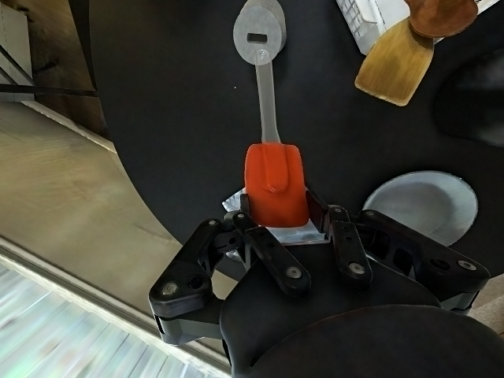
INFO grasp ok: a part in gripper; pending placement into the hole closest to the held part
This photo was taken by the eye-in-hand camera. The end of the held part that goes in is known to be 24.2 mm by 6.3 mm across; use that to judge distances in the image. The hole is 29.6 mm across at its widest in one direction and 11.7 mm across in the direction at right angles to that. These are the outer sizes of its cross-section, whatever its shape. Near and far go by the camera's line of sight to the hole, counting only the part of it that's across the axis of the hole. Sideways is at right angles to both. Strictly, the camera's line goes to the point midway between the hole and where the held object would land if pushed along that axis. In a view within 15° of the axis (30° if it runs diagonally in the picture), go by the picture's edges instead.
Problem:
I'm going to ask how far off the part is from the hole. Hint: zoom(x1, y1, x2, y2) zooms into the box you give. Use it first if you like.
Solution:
zoom(210, 10, 310, 110)
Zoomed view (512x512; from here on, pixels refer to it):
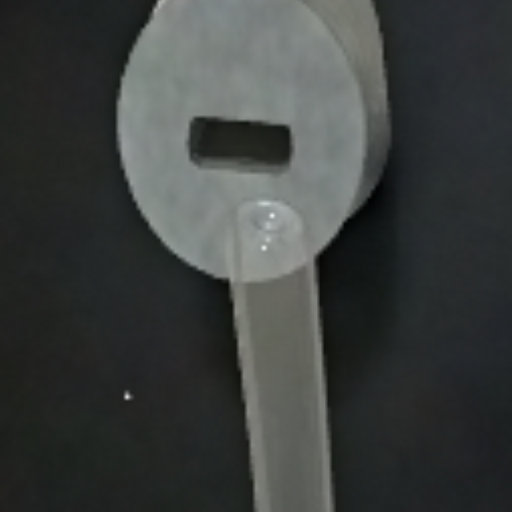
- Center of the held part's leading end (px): [264, 204]
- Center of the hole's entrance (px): [239, 146]
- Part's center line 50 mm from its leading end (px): [277, 322]
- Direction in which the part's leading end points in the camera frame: [-0.05, -0.91, 0.41]
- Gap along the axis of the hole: 13.4 mm
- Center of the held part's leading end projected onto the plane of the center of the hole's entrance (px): [272, 181]
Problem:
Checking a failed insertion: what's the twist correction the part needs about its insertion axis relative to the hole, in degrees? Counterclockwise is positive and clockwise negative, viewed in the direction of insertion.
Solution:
5°
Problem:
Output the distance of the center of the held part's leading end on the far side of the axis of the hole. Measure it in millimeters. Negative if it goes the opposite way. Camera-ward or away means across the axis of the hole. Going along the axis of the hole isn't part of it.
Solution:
3.5
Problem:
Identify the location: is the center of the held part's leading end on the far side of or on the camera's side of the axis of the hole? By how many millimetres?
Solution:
Far side, 3.5 mm
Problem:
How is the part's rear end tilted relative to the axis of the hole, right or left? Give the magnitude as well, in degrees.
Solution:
Right, 15°
